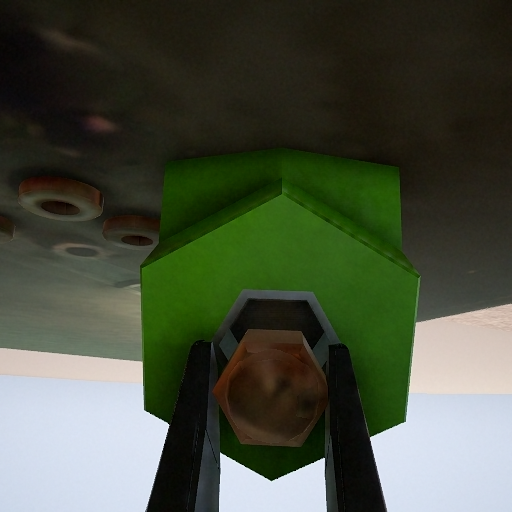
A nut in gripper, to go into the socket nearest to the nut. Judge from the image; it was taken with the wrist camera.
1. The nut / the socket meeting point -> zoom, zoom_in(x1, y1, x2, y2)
zoom_in(160, 250, 410, 500)
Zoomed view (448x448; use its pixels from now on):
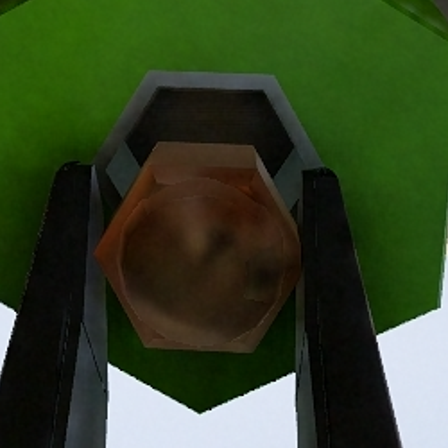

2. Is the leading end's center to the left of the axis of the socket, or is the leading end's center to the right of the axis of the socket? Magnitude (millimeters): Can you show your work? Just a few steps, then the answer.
Leading end at [203, 222], socket at [208, 174]
Gap along the axis ≈ 2.1 mm
Pushed straight in, it lands at [203, 213]
Its miss has a component of 3.7 px to the left
Scale that way ≈ 9.61 px/mm
Offset = 3.7 / 9.61 = 0.4 mm
Answer: 0.4 mm left

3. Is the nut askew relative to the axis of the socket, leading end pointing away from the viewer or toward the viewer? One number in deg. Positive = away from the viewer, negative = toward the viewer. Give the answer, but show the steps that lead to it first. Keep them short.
Leading end at [203, 222]
20 mm back along its center line: [200, 278]
If it were straight, that would be at [200, 328]
The difference has a component of 47.0 px toward the viewer
At about 10.59 px/mm, that's 47.0 / 10.59 = 4.4 mm
Its tail end leans asin(4.4 / 20) = 13° that way, so its leading end points away from the viewer
Answer: 13

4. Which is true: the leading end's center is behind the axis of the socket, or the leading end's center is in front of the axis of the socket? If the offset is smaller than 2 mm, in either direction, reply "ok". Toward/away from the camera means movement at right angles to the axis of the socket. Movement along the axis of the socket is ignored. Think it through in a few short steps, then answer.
Leading end at [203, 222], socket at [208, 174]
Gap along the axis ≈ 2.1 mm
Pushed straight in, it lands at [203, 213]
Its miss has a component of 39.6 px away from the viewer
Scale that way ≈ 8.85 px/mm
Offset = 39.6 / 8.85 = 4.5 mm
Answer: behind

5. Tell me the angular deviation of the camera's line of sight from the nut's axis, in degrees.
13

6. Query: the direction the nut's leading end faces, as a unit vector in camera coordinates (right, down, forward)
[0.04, -0.04, 1.00]

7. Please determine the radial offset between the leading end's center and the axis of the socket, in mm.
4.5
